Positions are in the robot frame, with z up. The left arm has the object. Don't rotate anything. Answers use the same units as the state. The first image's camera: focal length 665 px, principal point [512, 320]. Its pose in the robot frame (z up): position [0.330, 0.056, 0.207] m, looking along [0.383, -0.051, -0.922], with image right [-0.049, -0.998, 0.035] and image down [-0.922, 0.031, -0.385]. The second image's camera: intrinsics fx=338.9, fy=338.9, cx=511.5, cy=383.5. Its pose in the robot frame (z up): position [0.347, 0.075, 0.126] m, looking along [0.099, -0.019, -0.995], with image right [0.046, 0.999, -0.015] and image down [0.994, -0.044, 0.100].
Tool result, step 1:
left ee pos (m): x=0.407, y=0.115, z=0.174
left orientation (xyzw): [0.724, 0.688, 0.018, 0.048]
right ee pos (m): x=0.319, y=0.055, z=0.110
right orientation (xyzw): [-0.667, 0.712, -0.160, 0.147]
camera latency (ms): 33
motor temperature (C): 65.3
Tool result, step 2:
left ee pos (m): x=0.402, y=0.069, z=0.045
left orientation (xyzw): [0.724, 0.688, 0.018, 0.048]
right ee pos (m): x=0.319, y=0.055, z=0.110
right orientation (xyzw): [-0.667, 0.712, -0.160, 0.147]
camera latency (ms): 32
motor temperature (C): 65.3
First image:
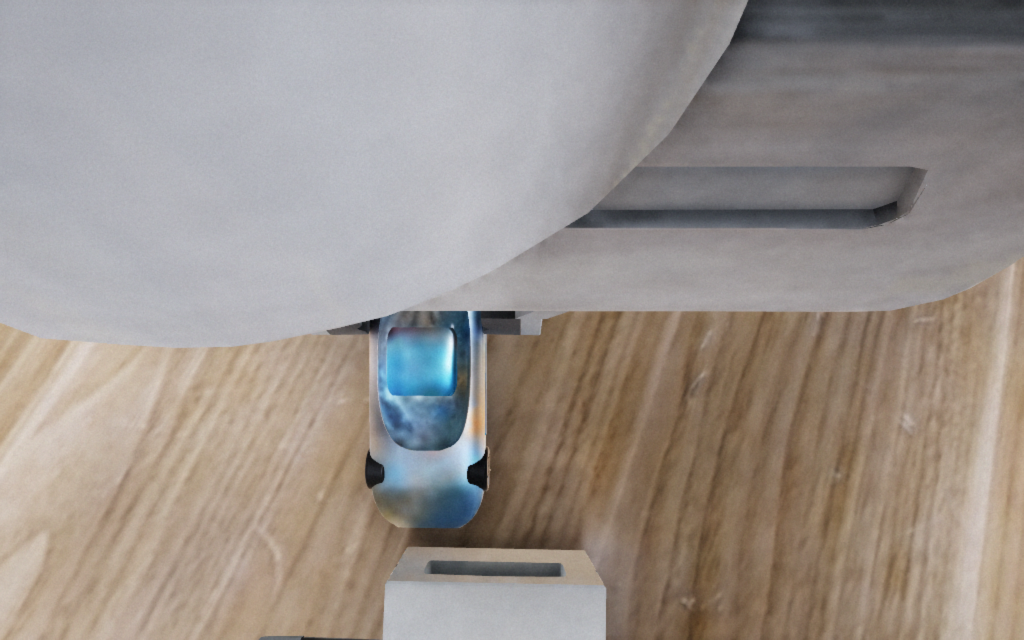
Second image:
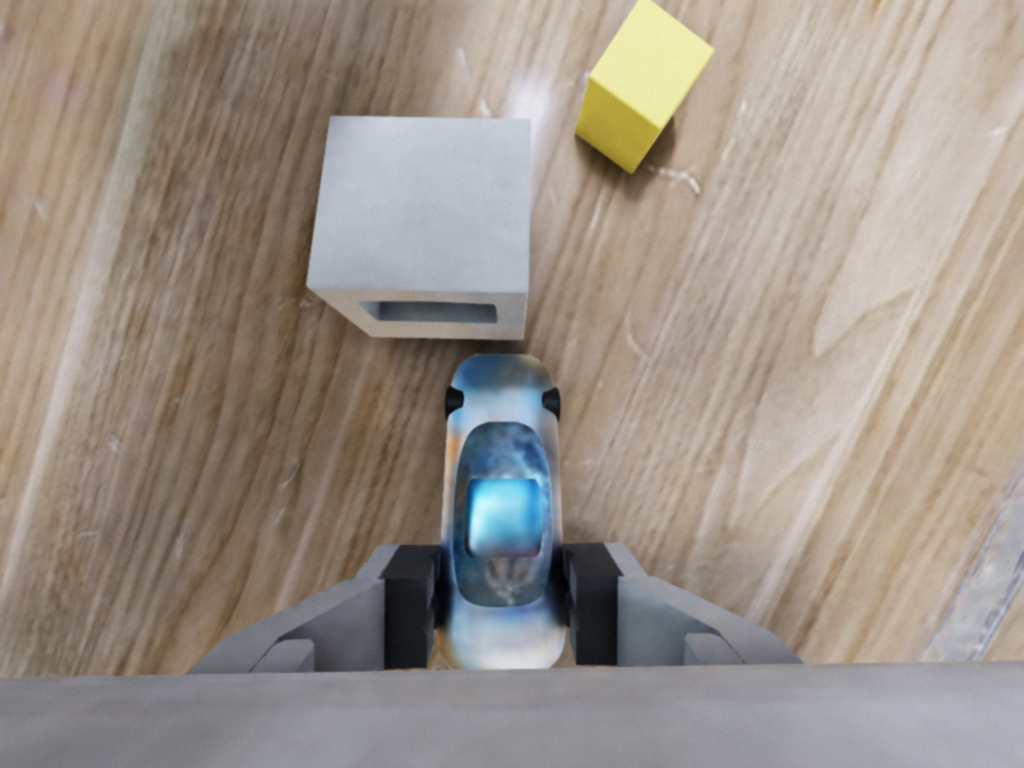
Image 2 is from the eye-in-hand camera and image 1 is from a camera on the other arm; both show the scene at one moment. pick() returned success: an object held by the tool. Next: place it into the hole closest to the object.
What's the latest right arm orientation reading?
[-0.667, 0.712, -0.160, 0.147]

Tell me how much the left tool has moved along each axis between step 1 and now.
x=-0.005, y=-0.046, z=-0.129

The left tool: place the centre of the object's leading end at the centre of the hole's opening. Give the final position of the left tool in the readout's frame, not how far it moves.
x=0.390, y=0.052, z=0.060

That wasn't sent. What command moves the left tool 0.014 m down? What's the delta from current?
x=0.000, y=0.000, z=-0.014
